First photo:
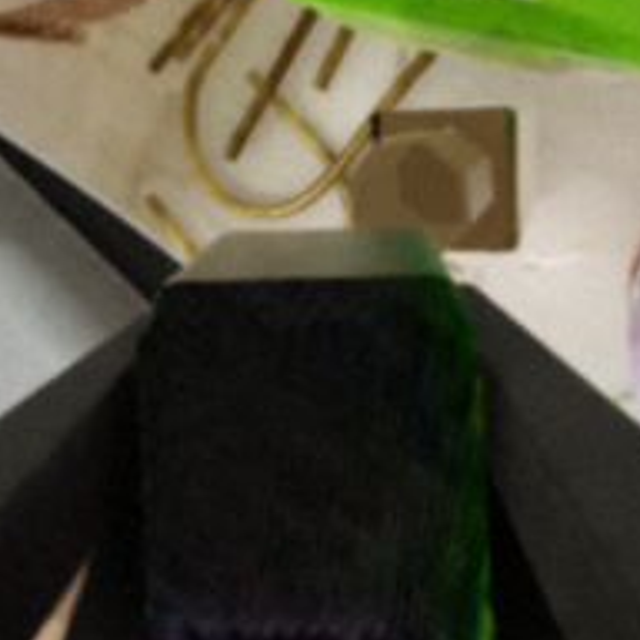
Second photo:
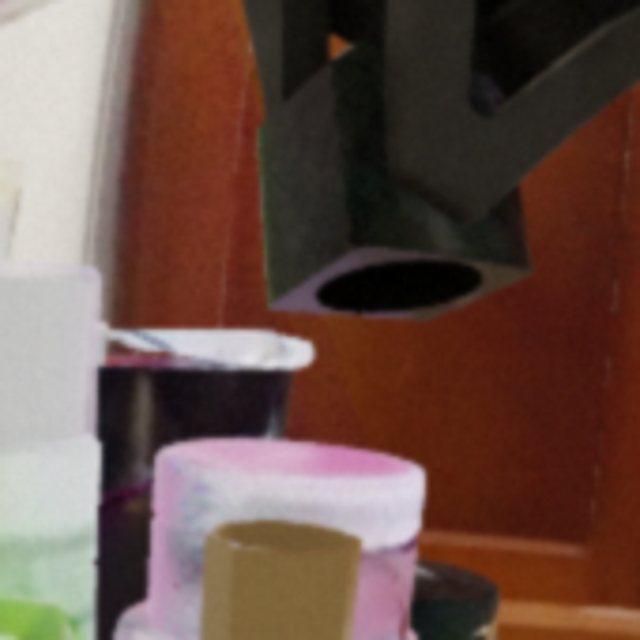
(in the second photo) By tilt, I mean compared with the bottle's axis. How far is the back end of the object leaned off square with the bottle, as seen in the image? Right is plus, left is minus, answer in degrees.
-12°
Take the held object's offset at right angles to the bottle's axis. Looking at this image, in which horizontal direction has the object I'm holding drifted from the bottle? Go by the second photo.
To the right.
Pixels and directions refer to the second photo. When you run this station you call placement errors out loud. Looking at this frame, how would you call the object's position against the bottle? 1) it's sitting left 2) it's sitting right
2
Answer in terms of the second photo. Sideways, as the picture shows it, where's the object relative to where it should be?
Too far right
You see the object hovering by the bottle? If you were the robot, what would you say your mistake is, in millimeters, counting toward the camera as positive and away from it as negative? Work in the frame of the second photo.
-6.0 mm
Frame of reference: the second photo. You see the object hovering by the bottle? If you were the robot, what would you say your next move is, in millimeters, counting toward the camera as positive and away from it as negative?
+6.0 mm
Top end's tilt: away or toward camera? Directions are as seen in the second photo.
away
